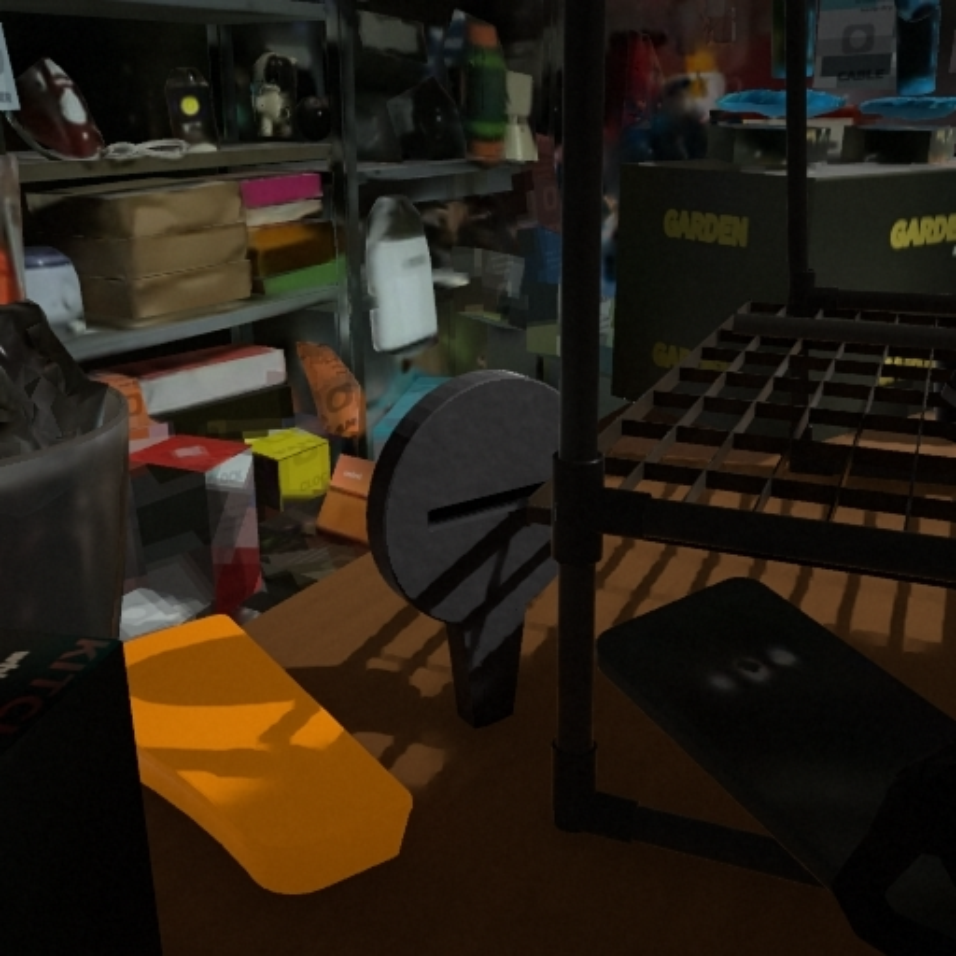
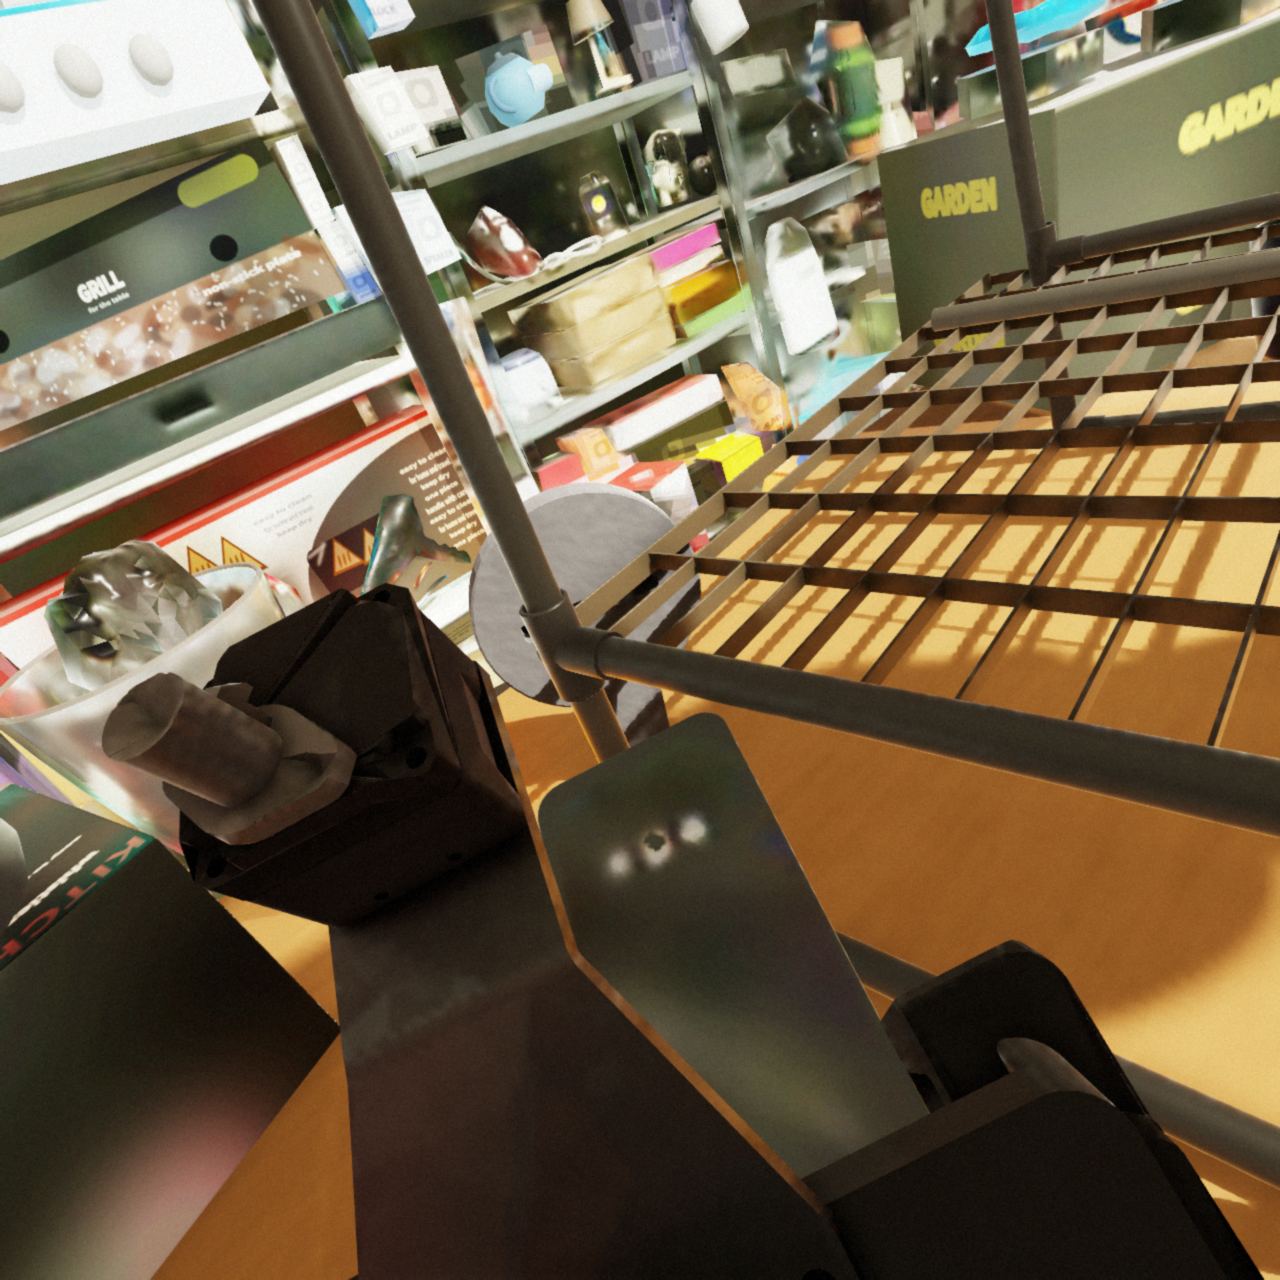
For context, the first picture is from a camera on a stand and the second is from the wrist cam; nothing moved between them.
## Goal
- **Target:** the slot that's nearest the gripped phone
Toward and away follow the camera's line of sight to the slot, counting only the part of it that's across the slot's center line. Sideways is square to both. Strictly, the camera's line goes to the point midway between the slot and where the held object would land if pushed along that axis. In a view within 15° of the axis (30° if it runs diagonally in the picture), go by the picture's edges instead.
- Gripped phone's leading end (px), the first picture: (667, 612)
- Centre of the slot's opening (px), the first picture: (496, 504)
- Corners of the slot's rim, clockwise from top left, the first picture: (427, 510), (559, 477), (558, 498), (428, 532)
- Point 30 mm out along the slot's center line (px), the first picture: (538, 525)
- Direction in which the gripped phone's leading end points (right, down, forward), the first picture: [-0.50, -0.43, 0.75]
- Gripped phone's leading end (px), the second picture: (628, 756)
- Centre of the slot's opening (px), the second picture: (590, 606)
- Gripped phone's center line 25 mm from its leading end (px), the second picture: (647, 811)
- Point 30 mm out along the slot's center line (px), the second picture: (605, 632)
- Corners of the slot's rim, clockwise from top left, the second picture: (519, 627), (653, 567), (660, 585), (527, 644)
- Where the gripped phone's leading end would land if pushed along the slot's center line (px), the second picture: (561, 616)
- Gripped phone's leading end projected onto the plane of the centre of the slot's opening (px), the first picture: (468, 508)
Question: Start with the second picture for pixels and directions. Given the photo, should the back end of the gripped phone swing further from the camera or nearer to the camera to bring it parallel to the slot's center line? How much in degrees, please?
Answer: 8° nearer
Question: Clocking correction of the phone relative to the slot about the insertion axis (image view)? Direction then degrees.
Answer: CW 8 deg
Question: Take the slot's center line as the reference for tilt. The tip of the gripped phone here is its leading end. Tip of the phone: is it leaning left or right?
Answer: Right.
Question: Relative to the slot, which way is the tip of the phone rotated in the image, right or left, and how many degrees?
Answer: Right, 5 degrees
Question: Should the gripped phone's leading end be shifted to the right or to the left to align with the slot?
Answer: Right
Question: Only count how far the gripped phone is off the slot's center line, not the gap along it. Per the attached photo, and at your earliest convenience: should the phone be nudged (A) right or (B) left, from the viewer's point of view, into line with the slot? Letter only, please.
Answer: A
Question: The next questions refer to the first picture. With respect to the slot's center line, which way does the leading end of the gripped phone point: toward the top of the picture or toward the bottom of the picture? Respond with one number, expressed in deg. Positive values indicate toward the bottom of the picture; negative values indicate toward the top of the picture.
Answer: -10
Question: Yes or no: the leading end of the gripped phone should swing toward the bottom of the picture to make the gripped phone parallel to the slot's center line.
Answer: Yes
